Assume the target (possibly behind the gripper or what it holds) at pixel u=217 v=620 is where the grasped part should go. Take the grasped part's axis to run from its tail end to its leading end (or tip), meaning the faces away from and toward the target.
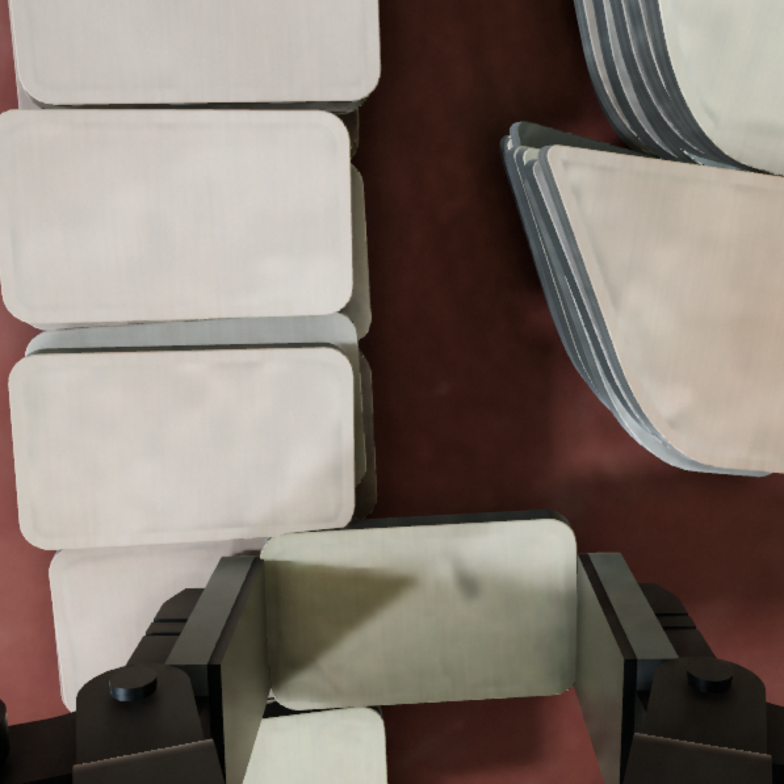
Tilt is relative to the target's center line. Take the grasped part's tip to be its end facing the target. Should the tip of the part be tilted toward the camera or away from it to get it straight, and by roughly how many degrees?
Toward the camera, 2°
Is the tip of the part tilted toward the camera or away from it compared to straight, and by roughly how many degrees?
Away from the camera, 2°
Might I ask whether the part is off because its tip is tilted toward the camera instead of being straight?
No
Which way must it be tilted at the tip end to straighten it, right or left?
left
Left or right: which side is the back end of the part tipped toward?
Left
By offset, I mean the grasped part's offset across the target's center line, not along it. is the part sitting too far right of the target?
yes
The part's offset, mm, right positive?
32 mm
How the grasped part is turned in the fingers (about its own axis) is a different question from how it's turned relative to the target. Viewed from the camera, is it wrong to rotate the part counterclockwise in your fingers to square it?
Yes
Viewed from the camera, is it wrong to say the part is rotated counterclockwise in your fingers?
No
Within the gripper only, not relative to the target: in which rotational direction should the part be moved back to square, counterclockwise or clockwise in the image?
Clockwise
